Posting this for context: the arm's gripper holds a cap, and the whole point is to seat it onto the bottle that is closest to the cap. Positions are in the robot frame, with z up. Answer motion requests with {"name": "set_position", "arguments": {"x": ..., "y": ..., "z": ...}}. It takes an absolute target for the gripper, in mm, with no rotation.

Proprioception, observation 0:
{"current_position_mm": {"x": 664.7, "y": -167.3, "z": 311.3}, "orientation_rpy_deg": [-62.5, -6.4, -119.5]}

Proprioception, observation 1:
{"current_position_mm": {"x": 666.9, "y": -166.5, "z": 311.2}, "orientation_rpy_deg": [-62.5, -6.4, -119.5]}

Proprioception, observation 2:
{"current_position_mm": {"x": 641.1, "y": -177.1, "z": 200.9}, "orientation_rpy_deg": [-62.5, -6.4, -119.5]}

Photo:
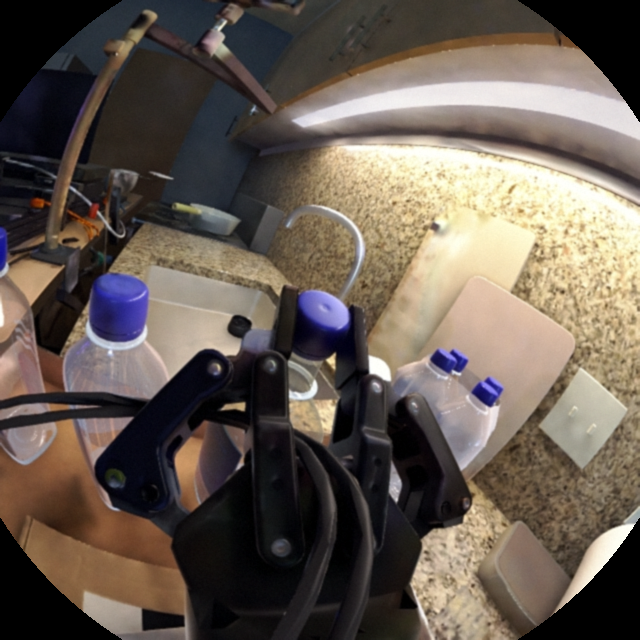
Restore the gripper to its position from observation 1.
{"name": "set_position", "arguments": {"x": 666.9, "y": -166.5, "z": 311.2}}
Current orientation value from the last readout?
[-62.5, -6.4, -119.5]
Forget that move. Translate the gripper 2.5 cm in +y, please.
{"name": "set_position", "arguments": {"x": 641.1, "y": -152.1, "z": 200.9}}
